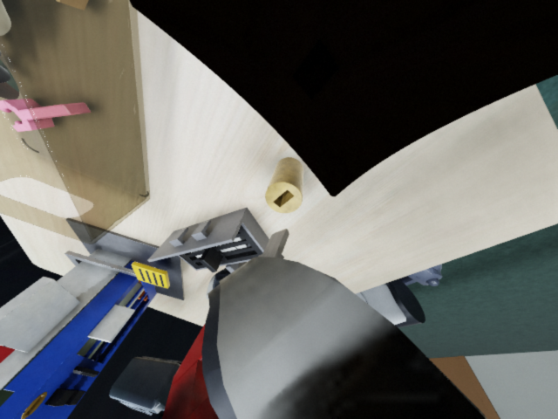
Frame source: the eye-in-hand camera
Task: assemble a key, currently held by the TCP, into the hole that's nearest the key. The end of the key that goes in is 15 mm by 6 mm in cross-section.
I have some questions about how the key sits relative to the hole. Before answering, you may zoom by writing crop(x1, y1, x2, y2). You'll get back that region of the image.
crop(220, 160, 340, 280)
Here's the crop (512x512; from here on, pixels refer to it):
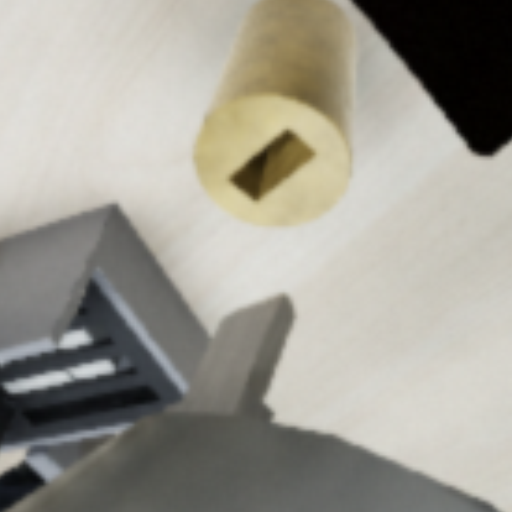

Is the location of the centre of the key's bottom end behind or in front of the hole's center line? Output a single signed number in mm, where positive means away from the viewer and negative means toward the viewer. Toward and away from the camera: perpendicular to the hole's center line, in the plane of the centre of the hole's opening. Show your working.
Leading end at [263, 303], hole at [271, 166]
Gap along the axis ≈ 32.0 mm
Pushed straight in, it lands at [285, 180]
Its miss has a component of 10.9 px away from the viewer
Scale that way ≈ 4.43 px/mm
Offset = 10.9 / 4.43 = 2.5 mm
Answer: 2.5

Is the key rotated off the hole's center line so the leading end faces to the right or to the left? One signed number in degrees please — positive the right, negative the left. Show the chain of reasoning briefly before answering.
Leading end at [263, 303]
10 mm back along its center line: [242, 353]
If it were straight, that would be at [254, 355]
The difference has a component of 12.6 px to the left
At about 7.22 px/mm, that's 12.6 / 7.22 = 1.7 mm
Its rear end leans asin(1.7 / 10) = 10° that way, so its leading end points to the right
Answer: 10

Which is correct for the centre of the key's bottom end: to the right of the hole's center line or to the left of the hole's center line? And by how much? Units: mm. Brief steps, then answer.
Leading end at [263, 303], hole at [271, 166]
Gap along the axis ≈ 32.0 mm
Pushed straight in, it lands at [285, 180]
Its miss has a component of 16.7 px to the right
Scale that way ≈ 5.41 px/mm
Offset = 16.7 / 5.41 = 3.1 mm
Answer: 3.1 mm right

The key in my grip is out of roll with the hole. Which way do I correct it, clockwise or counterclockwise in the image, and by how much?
Counterclockwise, by 8°.

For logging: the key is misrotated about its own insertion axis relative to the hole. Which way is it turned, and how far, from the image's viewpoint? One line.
clockwise 8 degrees

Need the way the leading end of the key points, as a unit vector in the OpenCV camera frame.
[0.31, -0.59, 0.75]

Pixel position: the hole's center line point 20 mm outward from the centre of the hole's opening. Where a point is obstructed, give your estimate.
[256, 236]
